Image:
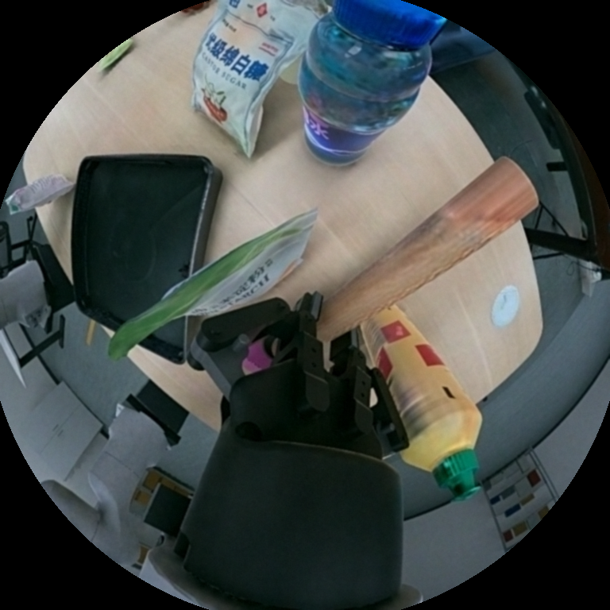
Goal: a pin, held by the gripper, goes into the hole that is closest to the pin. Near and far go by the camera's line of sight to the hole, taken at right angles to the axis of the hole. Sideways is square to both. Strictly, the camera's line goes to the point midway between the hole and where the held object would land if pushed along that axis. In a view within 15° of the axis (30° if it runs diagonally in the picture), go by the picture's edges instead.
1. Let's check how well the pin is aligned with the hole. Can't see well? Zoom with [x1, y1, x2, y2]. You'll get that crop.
[250, 280, 370, 400]
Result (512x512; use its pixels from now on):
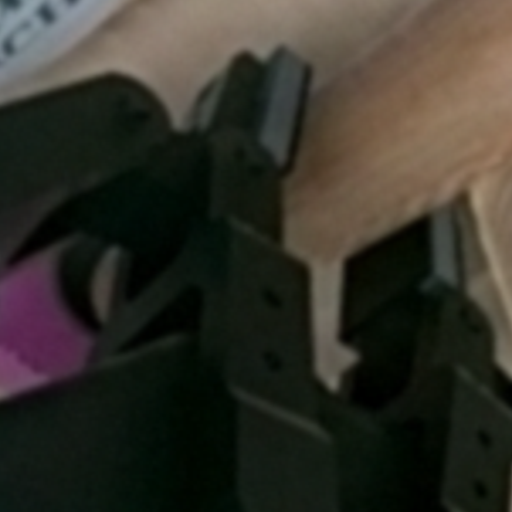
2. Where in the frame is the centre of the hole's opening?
[115, 278]
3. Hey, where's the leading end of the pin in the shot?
[142, 298]
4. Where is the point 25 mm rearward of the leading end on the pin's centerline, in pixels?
[192, 266]
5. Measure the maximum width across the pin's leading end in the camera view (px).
114
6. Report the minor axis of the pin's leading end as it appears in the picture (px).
97
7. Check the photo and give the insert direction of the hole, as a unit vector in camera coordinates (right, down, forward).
[-0.48, 0.39, 0.78]
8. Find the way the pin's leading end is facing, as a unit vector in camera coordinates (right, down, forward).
[-0.51, 0.44, 0.74]
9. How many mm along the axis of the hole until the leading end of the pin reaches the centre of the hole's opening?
1.5 mm
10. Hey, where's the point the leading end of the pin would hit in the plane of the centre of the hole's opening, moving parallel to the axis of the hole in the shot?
[140, 299]
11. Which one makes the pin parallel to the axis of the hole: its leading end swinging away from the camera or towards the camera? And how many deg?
4° away
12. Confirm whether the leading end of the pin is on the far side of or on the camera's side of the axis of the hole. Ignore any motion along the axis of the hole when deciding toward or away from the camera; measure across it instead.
Far side
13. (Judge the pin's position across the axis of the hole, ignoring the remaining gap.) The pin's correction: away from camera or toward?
Toward the camera.
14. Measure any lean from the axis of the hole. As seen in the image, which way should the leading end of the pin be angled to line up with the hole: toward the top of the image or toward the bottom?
top
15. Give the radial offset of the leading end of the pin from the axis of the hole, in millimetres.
8.0
